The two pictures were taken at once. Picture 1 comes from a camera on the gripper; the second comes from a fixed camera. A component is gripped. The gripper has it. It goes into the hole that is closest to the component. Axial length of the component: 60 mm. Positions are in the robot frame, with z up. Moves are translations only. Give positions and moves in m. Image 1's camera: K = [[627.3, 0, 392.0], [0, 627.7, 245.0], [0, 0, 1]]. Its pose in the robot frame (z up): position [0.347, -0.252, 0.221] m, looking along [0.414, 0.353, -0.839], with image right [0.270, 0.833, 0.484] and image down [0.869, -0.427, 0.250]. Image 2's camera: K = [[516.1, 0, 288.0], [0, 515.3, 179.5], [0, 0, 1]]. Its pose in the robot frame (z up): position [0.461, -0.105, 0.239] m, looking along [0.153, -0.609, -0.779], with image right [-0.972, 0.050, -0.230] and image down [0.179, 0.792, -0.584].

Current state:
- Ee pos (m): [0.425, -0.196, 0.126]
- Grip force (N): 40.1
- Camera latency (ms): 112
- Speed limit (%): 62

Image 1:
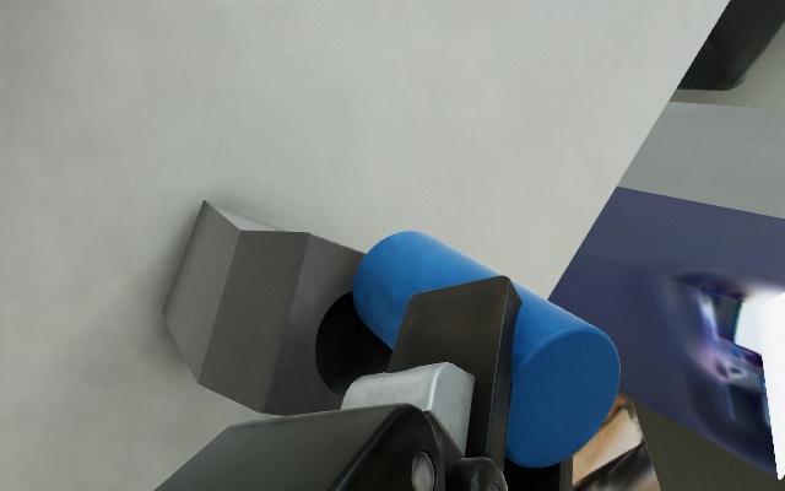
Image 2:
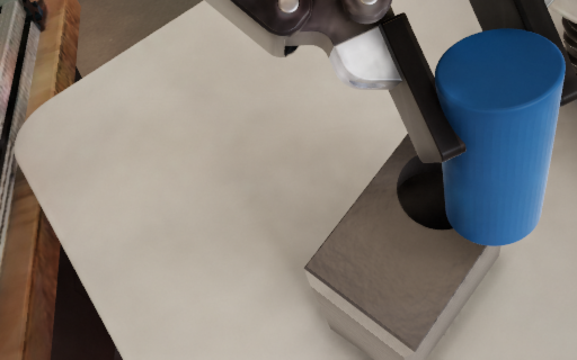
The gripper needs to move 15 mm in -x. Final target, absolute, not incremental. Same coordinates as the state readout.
[0.410, -0.196, 0.126]

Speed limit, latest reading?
62%
